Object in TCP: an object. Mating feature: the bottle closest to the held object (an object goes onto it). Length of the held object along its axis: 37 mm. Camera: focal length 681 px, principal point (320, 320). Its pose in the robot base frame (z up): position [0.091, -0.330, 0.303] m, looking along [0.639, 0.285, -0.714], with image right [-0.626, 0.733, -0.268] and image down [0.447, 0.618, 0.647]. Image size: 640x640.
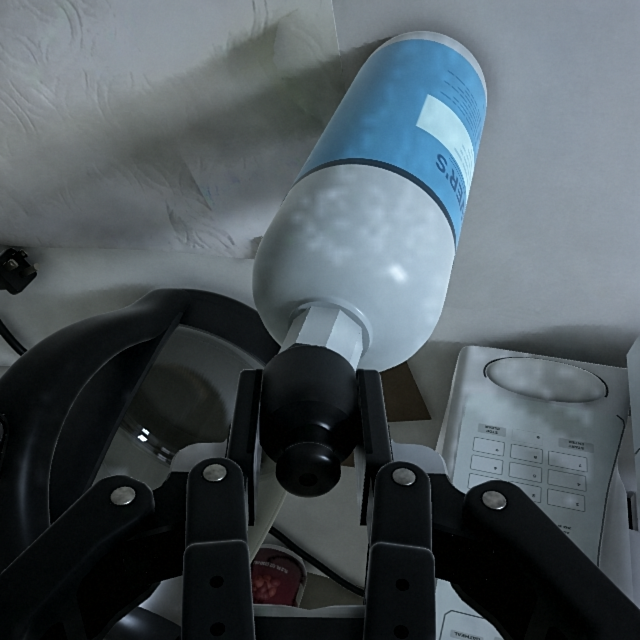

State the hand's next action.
Tilt the object's back end 13 degrees to the left and 14 degrees away from the viewer, pivoting on its leading end. Then push it straight on.

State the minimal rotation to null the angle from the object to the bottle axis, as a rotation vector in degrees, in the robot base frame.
[6, 18, 0]

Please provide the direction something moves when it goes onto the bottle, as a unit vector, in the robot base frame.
[0.00, 0.00, -1.00]

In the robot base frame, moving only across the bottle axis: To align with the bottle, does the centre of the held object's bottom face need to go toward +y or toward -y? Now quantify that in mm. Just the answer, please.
0.0 mm

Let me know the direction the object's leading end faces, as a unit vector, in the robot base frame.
[0.30, -0.10, -0.95]

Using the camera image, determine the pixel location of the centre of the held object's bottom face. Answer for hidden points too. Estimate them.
(308, 383)

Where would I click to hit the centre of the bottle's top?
(313, 371)

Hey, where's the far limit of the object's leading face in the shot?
(297, 419)

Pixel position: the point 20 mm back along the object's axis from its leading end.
(308, 431)

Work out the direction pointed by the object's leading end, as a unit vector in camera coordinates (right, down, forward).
[-0.01, -0.54, 0.84]

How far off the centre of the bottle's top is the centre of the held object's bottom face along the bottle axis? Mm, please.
4.8 mm

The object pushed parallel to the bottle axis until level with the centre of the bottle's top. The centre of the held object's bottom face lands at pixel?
(313, 371)

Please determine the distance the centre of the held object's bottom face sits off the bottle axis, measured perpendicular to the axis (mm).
0.0
